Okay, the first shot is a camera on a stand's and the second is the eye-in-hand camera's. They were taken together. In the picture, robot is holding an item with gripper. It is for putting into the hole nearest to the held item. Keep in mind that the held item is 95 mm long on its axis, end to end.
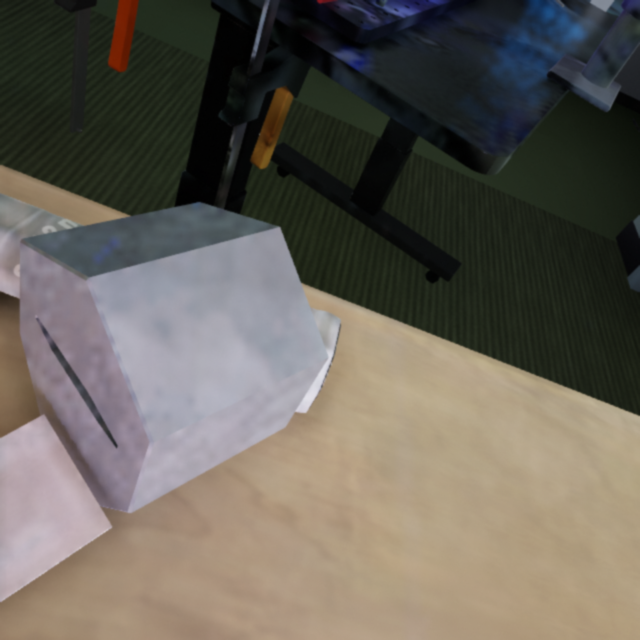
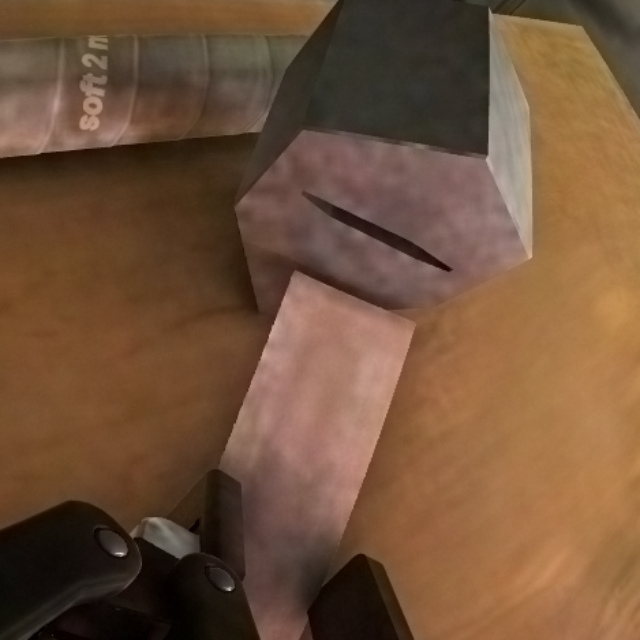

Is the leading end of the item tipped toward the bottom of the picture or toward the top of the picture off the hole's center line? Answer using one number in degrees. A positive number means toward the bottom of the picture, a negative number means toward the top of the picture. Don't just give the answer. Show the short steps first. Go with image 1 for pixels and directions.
Leading end at [77, 468]
10 mm back along its center line: [37, 492]
If it were straight, that would be at [35, 487]
The difference has a component of 5.4 px toward the bottom of the picture
At about 4.22 px/mm, that's 5.4 / 4.22 = 1.3 mm
Its tail end leans asin(1.3 / 10) = 7° that way, so its leading end points toward the top of the picture
So: -7

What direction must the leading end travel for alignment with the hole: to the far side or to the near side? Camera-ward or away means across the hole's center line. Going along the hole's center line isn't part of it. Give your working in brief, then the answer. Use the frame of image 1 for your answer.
Image 1: leading end at [77, 468], hole at [74, 378]
Image 2: leading end at [357, 297], hole at [380, 234]
Let g be the gap along the axis, d the offset away from image 1's camera, and s the offset downward in image 1
s ≈ 19.7 mm
In image 1 it looks 7.0 mm out along the axis: 0.96 g + 0.29 d - 0.02 s = 7.0
In image 2 it looks -2.7 mm across the axis (right is positive): -0.82 d + 0.58 s = -2.7
Solving: g = 2.5 mm, d = 17.2 mm
So: near side

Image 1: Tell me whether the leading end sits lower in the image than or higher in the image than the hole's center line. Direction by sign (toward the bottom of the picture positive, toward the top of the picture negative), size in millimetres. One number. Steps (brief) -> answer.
Leading end at [77, 468], hole at [74, 378]
Gap along the axis ≈ 2.5 mm
Pushed straight in, it lands at [87, 463]
Its miss has a component of 82.9 px toward the bottom of the picture
Scale that way ≈ 4.21 px/mm
Offset = 82.9 / 4.21 = 19.7 mm
So: 19.7

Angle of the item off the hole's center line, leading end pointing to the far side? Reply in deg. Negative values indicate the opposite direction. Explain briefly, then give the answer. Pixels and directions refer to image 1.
If it were straight, the item would be seen about 76° from end-on
It's seen about 90° from end-on
Its tail end leans 90 - 76 = 14° to the far side, so its leading end points to the near side
So: -14
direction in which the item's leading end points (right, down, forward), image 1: [0.77, -0.47, 0.43]
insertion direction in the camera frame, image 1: [0.71, -0.30, 0.64]
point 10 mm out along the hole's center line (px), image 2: [373, 274]
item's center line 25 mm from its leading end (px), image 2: [323, 392]
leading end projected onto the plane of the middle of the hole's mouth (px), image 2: [359, 289]

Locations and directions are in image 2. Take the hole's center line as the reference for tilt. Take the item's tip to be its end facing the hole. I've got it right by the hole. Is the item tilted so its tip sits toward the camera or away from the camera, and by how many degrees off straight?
Tip toward the camera, 14°

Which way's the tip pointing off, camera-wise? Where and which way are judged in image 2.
Toward the camera.
